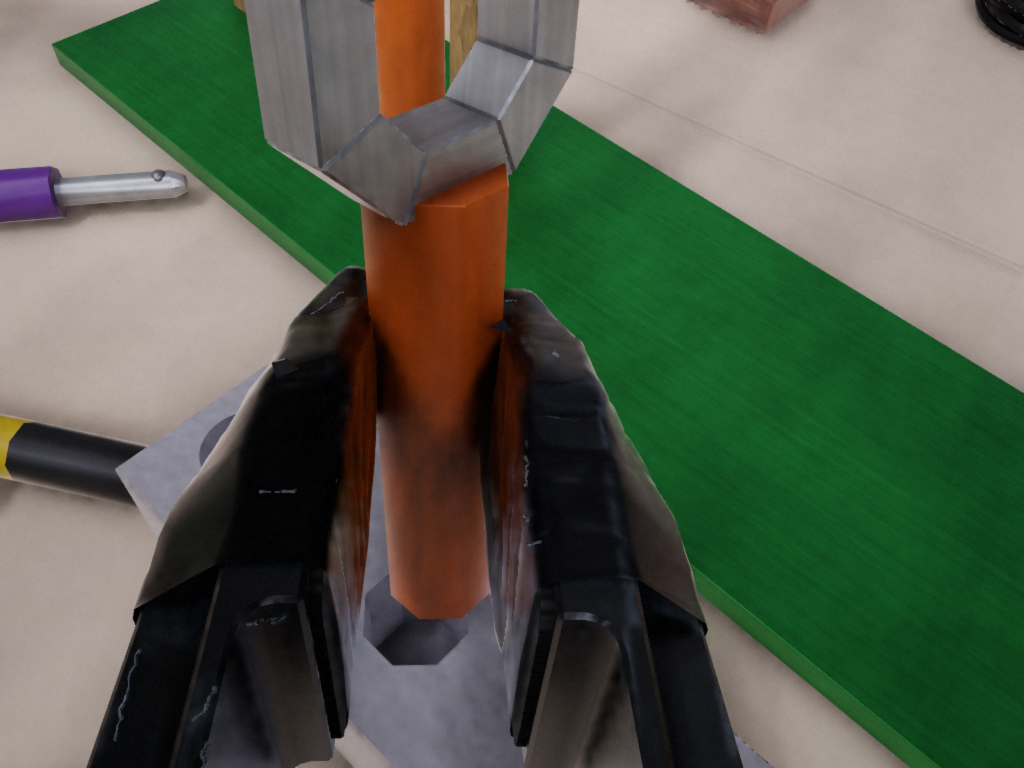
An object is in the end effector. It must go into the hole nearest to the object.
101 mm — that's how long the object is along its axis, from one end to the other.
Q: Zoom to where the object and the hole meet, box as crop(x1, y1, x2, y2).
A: crop(150, 228, 690, 768)
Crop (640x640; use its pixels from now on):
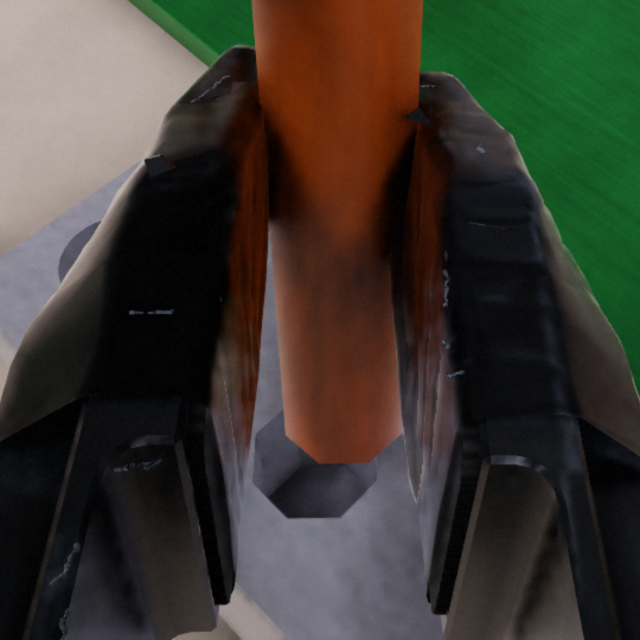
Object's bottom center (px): (344, 415)
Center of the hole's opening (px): (315, 457)
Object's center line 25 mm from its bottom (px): (342, 282)
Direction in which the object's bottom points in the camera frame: [-0.05, 0.76, 0.65]
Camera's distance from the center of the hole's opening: 15.4 cm
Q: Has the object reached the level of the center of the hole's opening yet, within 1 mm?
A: No
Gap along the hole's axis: 18.2 mm
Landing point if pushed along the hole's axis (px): (345, 467)
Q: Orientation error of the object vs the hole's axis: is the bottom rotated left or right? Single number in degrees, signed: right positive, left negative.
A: -1
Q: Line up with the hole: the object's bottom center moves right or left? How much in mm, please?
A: 4.3 mm left
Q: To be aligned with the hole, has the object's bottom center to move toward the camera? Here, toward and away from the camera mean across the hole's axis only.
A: No
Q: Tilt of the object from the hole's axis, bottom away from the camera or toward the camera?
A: Toward
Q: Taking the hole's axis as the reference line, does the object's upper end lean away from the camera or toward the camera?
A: Away
